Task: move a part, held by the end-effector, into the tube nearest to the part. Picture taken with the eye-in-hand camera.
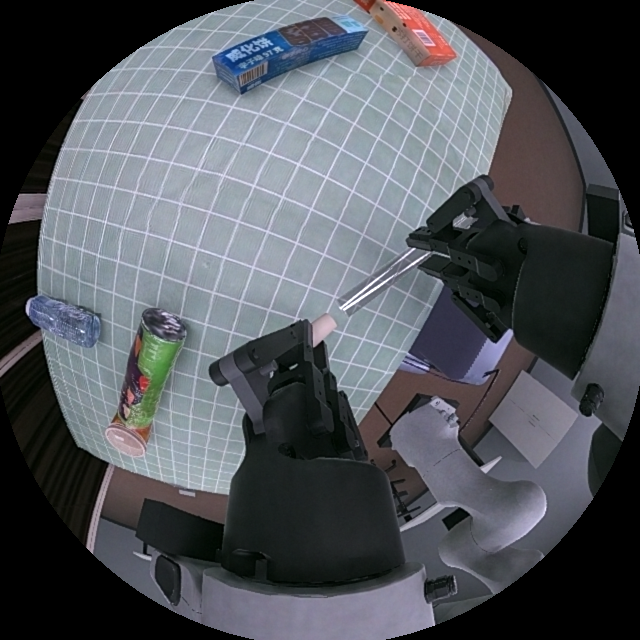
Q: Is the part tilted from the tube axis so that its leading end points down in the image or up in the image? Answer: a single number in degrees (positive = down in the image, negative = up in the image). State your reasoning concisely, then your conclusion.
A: Leading end at (331, 319)
20 mm back along its center line: (313, 333)
If it were straight, that would be at (313, 332)
The difference has a component of 1.0 px down in the image
At about 1.15 px/mm, that's 1.0 / 1.15 = 0.9 mm
Its rear end leans asin(0.9 / 20) = 3° that way, so its leading end points up in the image
Answer: -3
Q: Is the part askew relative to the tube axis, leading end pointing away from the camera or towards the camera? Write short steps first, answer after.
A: If it were straight, the part would be seen about 89° from end-on
It's seen about 82° from end-on
Its rear end leans 89 - 82 = 7° towards the camera, so its leading end points away from the camera
Answer: away
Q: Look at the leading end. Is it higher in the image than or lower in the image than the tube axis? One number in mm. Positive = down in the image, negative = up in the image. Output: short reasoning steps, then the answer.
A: Leading end at (331, 319), tube at (341, 309)
Gap along the axis ≈ 11.7 mm
Pushed straight in, it lands at (342, 311)
Its miss has a component of 2.2 px down in the image
Scale that way ≈ 1.14 px/mm
Offset = 2.2 / 1.14 = 1.9 mm
Answer: 1.9
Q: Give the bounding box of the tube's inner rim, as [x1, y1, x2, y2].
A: [335, 301, 347, 317]
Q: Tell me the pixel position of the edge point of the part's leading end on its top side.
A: (326, 312)
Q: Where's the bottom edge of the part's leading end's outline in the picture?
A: (337, 326)
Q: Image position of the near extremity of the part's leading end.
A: (332, 318)
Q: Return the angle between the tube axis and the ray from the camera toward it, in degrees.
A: 85 deg
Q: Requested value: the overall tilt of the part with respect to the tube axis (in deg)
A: 7 deg
